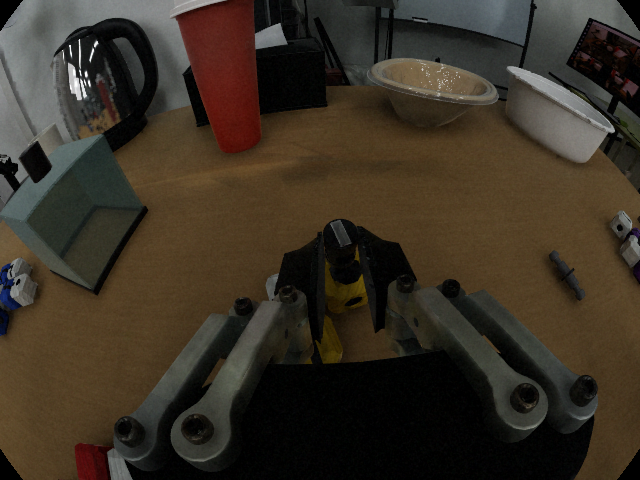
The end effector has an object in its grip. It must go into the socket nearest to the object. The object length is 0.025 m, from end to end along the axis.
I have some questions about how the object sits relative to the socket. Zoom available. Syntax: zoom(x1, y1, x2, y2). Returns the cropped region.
zoom(290, 220, 400, 330)
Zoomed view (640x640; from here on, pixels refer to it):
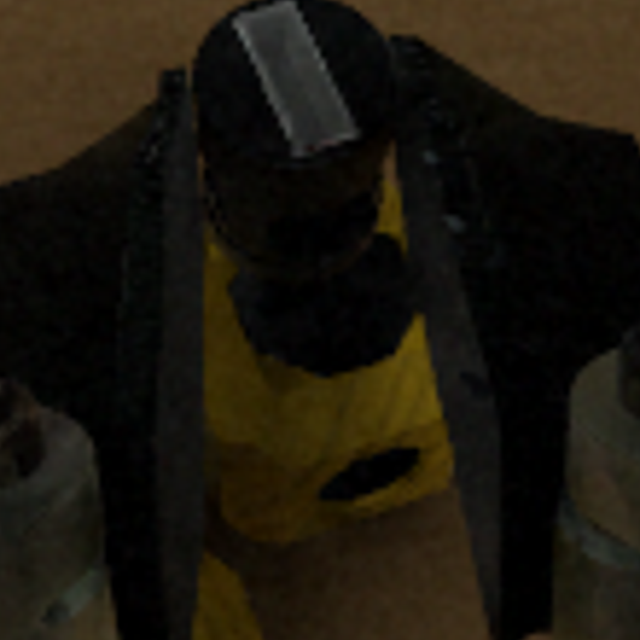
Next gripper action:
Tilt the object's rear end 9 degrees farther from the camera, pivoting on its lower end. Move the object 3.8 mm right and 5.2 mm closer to the camera. Then guide it straight in.
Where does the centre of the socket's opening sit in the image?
(326, 291)
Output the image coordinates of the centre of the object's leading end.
(292, 211)
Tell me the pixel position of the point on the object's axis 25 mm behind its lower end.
(294, 77)
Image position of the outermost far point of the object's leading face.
(296, 137)
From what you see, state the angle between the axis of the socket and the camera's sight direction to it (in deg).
32 degrees
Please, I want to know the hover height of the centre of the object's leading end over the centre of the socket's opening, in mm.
5.7 mm
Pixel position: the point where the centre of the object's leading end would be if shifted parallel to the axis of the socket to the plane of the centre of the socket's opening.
(290, 244)
